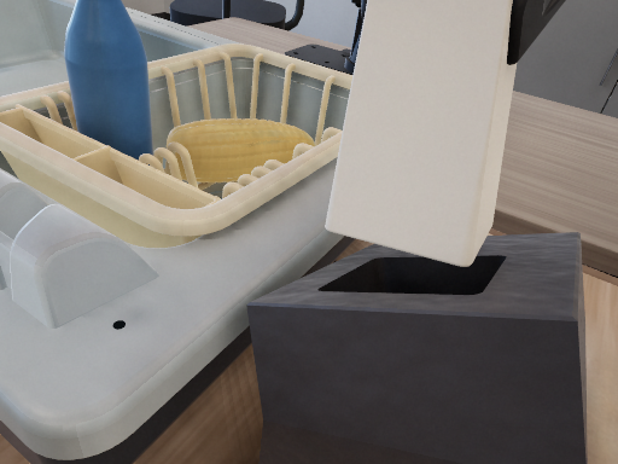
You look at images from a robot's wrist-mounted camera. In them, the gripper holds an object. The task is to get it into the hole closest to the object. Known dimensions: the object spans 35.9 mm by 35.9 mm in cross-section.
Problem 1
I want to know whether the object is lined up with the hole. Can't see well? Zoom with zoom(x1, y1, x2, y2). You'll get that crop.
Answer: zoom(238, 0, 618, 380)
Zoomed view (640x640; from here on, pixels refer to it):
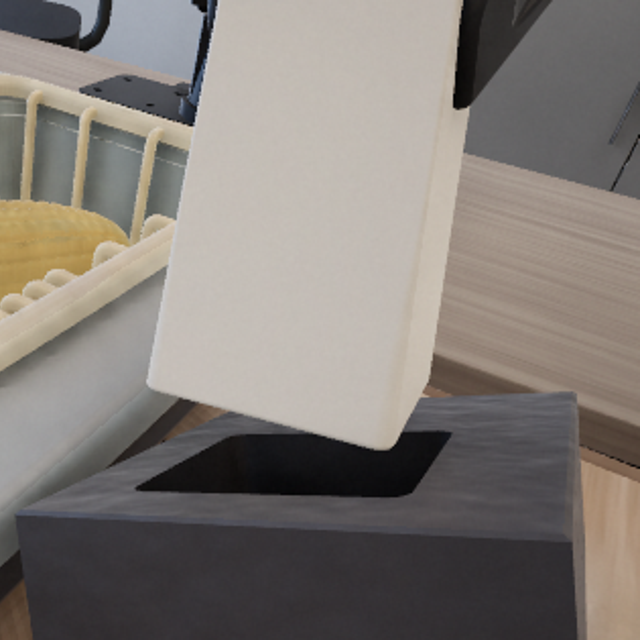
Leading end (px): (293, 387)
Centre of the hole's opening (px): (299, 459)
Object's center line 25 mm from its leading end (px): (321, 227)
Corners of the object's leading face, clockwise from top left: (139, 394), (228, 334), (429, 380), (388, 464)
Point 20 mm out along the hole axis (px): (287, 333)
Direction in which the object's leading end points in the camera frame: [-0.07, 0.92, 0.39]
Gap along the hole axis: 11.6 mm
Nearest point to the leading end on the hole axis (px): (292, 387)
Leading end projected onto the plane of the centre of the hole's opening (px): (300, 459)
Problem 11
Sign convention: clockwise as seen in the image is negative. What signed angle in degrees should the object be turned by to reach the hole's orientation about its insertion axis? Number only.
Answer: -2
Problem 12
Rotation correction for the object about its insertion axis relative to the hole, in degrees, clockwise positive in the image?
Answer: +2
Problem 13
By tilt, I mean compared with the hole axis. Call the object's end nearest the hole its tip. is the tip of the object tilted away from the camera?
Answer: yes
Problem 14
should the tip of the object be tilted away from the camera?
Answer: no
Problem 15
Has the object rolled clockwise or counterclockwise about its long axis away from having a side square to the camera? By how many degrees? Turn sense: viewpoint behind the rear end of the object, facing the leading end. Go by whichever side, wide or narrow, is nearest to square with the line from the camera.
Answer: Clockwise, 14 deg
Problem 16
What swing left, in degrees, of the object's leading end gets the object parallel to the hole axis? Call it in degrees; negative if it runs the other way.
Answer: -14
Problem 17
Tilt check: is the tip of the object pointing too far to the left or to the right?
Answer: left
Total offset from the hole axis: 0.3 mm
